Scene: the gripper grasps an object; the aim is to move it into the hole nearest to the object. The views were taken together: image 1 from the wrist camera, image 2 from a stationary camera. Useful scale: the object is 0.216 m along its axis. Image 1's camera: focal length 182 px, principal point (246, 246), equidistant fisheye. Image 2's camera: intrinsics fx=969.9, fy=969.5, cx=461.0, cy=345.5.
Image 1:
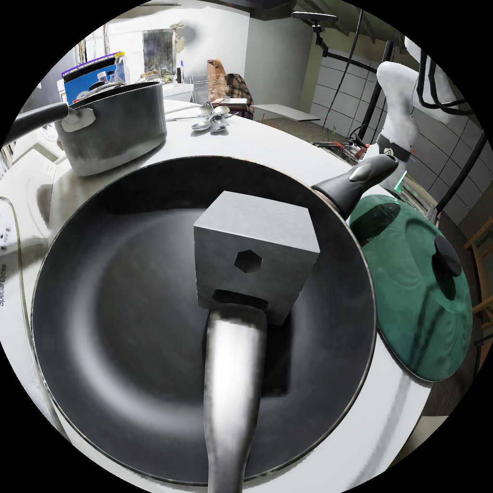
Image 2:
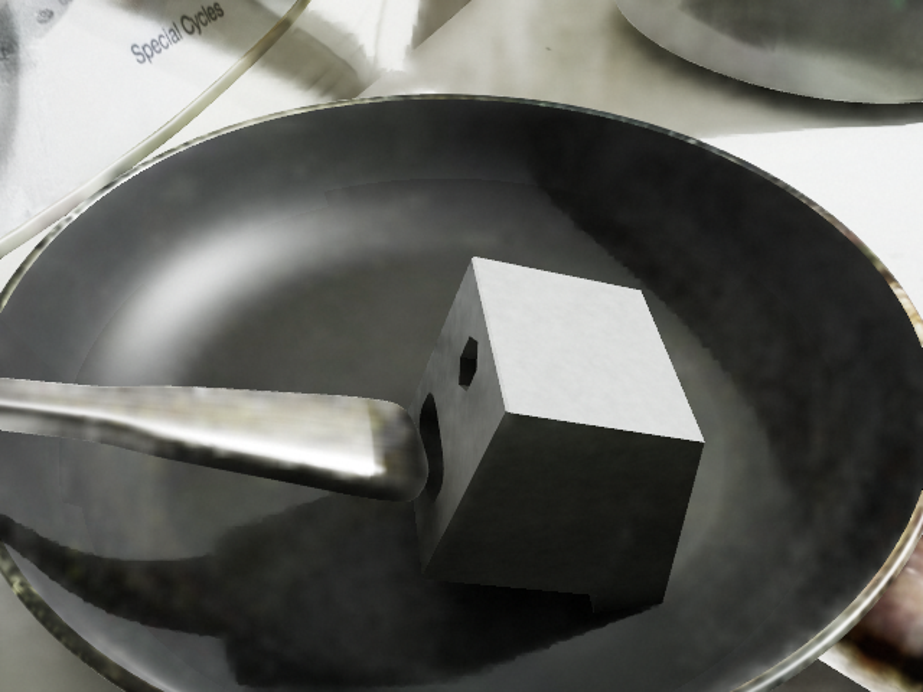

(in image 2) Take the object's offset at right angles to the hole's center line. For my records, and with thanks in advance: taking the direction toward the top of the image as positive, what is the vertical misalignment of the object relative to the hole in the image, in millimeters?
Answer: -2 mm

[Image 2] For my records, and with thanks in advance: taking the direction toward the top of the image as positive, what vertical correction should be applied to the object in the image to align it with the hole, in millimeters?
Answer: +2 mm

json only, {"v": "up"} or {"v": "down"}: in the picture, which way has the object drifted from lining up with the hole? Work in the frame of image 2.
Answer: {"v": "down"}

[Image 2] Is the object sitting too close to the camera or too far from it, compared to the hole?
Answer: Too far

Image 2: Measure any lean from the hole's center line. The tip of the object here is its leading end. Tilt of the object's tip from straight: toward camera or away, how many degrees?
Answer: Away, 9°
